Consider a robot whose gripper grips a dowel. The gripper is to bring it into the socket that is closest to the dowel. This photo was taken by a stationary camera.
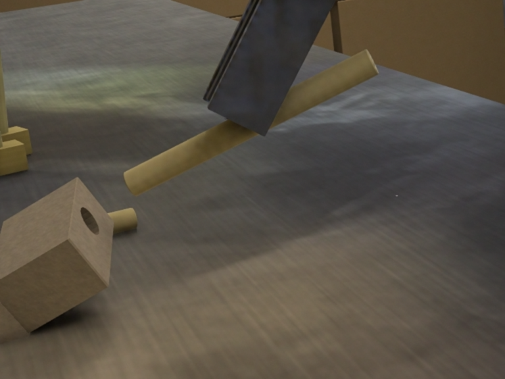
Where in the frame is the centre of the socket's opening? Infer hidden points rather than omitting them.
(89, 221)
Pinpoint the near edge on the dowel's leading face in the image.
(126, 186)
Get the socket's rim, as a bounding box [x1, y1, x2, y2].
[80, 207, 99, 235]
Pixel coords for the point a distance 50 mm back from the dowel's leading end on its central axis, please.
(257, 119)
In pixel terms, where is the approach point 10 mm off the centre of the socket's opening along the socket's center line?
(113, 207)
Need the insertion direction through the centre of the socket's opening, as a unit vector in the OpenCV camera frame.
[-0.85, 0.49, 0.20]
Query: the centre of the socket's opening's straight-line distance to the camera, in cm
40.2 cm
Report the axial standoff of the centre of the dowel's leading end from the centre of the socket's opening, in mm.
21.4 mm
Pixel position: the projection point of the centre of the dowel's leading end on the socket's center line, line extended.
(140, 191)
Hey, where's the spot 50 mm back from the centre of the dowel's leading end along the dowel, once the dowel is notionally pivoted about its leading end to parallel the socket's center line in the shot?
(252, 111)
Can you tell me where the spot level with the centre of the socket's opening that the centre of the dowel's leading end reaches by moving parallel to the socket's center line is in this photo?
(79, 214)
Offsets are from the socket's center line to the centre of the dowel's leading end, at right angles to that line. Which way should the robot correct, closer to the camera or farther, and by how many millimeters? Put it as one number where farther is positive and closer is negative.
+6.4 mm
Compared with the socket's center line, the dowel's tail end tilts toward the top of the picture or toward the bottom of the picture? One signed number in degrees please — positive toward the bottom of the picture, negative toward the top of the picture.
4
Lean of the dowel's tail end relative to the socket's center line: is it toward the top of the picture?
no
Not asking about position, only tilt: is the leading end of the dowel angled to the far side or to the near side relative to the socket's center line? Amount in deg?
0°
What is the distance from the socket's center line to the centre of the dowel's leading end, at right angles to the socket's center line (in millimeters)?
7.5 mm
